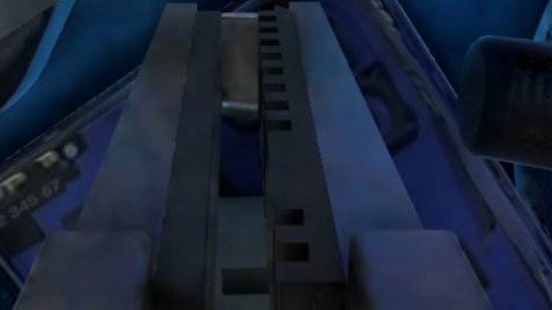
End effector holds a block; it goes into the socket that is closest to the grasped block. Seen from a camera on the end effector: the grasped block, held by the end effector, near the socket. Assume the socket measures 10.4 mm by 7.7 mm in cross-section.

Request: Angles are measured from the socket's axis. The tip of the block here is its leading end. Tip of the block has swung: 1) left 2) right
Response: 1
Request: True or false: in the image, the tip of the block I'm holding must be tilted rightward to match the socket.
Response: True
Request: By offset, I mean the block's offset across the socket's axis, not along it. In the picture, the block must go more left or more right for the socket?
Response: More right
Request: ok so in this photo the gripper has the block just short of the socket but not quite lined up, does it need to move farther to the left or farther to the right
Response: farther to the right
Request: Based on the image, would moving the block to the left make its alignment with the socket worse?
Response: Yes
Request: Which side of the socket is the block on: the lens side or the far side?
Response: the far side
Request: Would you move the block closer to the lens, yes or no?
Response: Yes
